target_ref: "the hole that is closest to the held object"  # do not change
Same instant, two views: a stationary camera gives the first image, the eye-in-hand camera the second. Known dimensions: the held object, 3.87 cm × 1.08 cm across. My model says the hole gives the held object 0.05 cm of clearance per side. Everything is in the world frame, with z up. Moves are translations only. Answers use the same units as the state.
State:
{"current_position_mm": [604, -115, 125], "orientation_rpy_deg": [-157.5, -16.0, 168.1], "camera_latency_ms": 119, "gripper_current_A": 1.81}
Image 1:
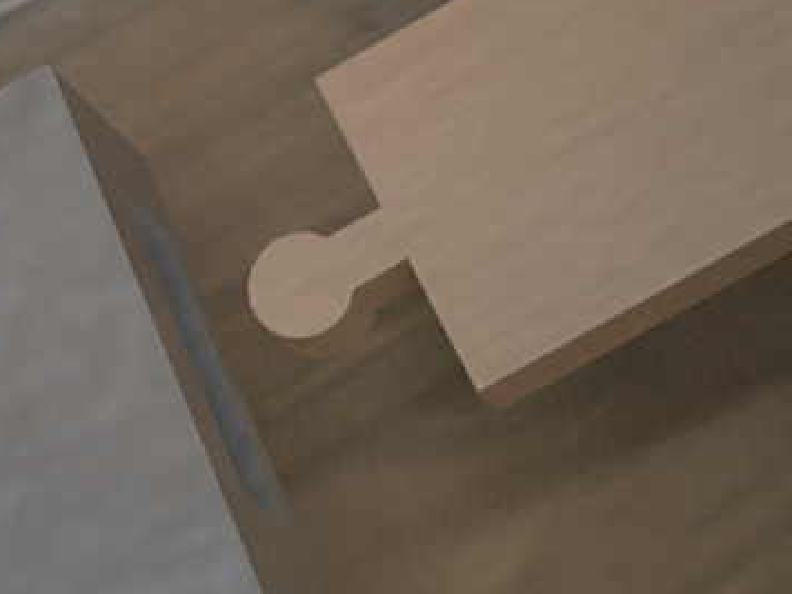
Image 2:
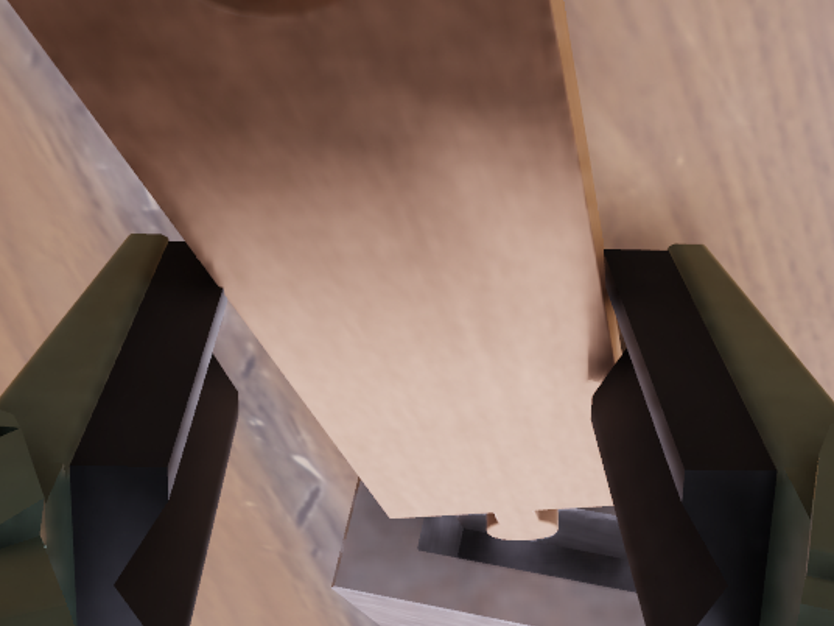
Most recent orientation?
[-157.5, -16.0, 168.1]
